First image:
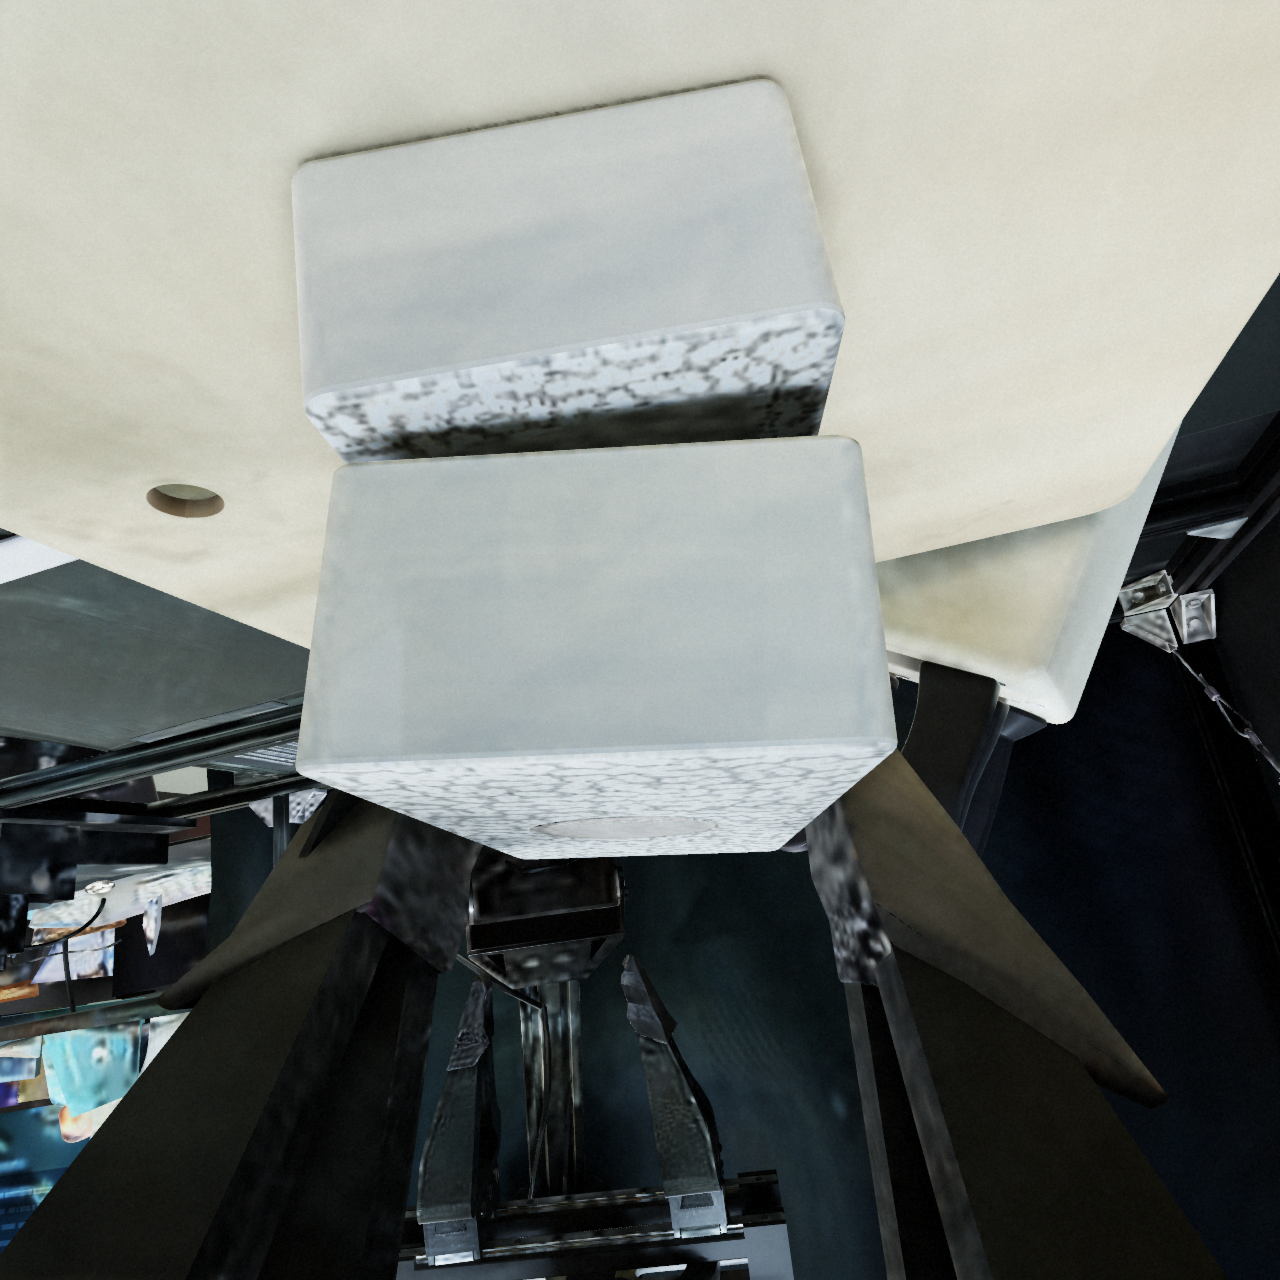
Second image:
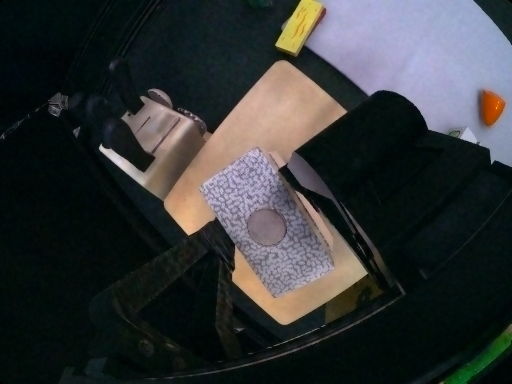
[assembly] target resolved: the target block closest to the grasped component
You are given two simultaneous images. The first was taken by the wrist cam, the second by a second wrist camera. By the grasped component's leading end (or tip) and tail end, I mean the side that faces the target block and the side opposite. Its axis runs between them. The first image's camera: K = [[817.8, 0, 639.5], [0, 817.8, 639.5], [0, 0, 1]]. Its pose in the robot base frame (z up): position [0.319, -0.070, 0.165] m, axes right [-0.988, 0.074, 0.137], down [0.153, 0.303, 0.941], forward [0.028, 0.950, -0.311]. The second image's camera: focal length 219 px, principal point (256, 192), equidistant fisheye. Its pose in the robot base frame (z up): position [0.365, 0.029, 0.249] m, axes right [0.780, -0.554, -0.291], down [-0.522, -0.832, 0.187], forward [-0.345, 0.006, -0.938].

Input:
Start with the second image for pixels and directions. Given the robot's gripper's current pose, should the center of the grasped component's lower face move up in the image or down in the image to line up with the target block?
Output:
down

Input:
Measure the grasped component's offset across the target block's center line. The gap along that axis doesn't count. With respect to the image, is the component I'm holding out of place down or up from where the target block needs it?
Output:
up

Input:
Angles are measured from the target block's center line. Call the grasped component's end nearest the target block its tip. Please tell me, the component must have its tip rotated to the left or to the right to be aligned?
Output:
To the right.

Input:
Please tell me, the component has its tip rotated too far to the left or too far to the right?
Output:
Too far to the left.

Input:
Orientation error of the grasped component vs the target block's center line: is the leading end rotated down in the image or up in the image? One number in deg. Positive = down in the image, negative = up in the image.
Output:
2

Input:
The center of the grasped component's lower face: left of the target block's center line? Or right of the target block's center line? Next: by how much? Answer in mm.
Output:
left, 1.5 mm

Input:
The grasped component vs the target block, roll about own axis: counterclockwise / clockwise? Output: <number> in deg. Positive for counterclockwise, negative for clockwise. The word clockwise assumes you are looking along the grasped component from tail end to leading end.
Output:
-1
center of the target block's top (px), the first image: (620, 568)
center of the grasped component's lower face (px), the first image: (627, 626)
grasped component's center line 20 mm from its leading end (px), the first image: (632, 816)
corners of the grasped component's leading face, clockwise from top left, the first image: (322, 459), (866, 429), (768, 703), (522, 713)
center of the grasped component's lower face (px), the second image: (272, 218)
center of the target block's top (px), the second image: (276, 220)
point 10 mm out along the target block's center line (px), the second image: (273, 225)
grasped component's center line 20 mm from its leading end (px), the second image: (267, 229)
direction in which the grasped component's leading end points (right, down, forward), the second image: [0.19, -0.15, 0.97]
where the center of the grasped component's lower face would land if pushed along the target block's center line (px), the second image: (274, 215)
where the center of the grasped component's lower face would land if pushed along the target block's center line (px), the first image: (620, 580)

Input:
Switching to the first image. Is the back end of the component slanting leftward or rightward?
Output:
It slants leftward.

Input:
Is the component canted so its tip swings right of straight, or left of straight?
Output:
Right
